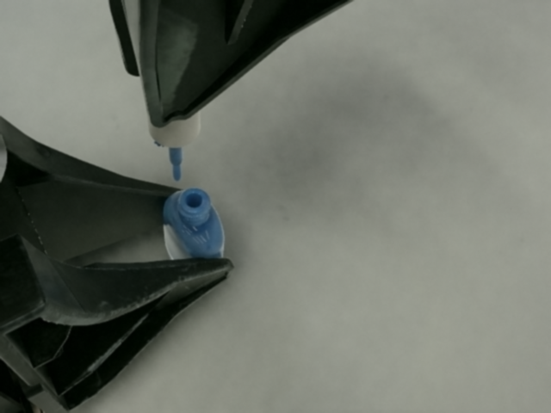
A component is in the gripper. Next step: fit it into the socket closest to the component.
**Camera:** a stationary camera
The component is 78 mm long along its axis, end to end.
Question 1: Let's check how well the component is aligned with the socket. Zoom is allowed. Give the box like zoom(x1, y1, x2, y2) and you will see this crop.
zoom(120, 120, 220, 220)
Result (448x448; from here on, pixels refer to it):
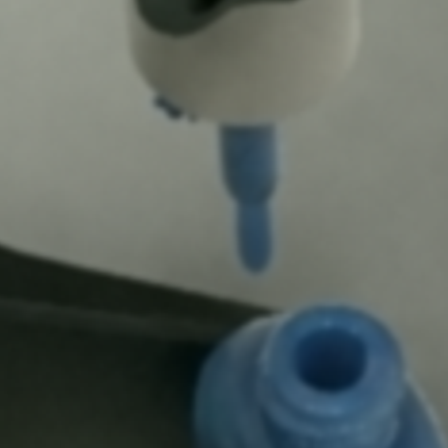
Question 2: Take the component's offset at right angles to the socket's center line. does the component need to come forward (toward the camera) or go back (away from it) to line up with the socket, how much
forward, 7.7 mm
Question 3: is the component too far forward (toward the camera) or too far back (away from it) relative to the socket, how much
too far back, 7.7 mm
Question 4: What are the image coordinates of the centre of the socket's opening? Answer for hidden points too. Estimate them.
[330, 358]
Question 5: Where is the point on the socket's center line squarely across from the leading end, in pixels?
[330, 346]
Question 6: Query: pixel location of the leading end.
[255, 268]
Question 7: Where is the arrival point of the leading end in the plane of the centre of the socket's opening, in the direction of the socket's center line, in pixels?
[256, 280]
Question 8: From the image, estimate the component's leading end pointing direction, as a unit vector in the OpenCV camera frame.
[-0.13, 0.46, 0.88]
